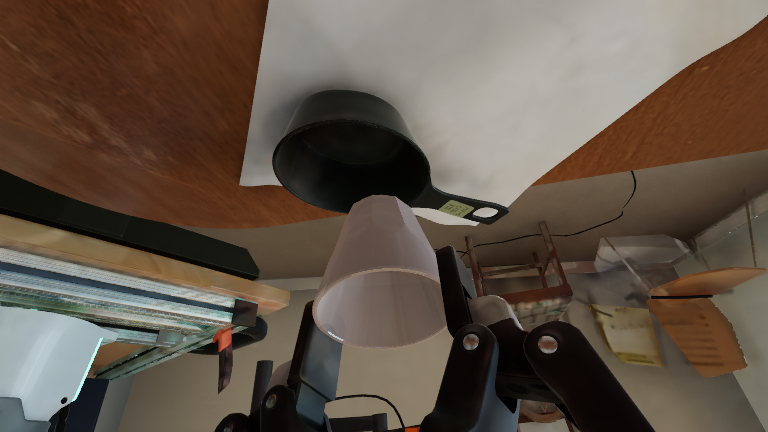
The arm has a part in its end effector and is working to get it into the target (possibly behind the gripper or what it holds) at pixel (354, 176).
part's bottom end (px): (379, 219)
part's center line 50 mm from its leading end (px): (384, 299)
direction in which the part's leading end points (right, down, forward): [-0.05, -0.66, 0.75]
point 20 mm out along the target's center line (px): (354, 204)
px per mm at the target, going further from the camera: 1.1
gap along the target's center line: 31 mm
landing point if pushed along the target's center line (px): (377, 174)
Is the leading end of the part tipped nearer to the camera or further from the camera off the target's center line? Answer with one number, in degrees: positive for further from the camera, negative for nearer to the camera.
16
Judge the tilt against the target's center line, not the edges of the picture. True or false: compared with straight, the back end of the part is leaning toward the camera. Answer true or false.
true
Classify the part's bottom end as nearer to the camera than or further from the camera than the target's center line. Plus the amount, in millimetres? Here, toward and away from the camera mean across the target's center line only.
nearer, 1 mm
